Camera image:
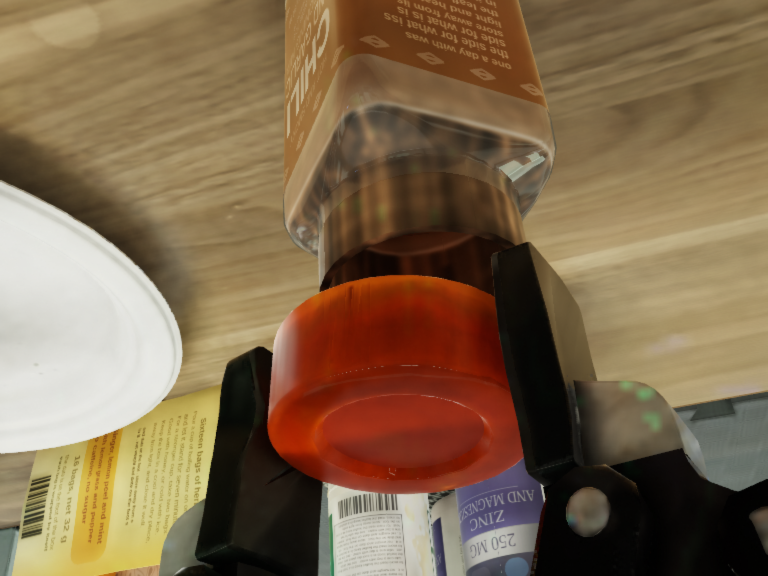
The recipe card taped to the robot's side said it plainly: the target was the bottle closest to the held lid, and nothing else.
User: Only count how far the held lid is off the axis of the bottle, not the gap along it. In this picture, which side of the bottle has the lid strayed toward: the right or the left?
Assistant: It has strayed toward the left.
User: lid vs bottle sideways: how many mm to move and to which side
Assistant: 5 mm, right
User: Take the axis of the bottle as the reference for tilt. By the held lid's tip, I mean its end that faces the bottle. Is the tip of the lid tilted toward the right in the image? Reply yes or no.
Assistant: yes
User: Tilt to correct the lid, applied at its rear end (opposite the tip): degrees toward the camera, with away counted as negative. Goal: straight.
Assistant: -5°
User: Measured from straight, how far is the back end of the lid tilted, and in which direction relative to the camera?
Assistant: 5°, toward the camera
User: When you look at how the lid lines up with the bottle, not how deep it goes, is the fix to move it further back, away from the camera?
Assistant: No
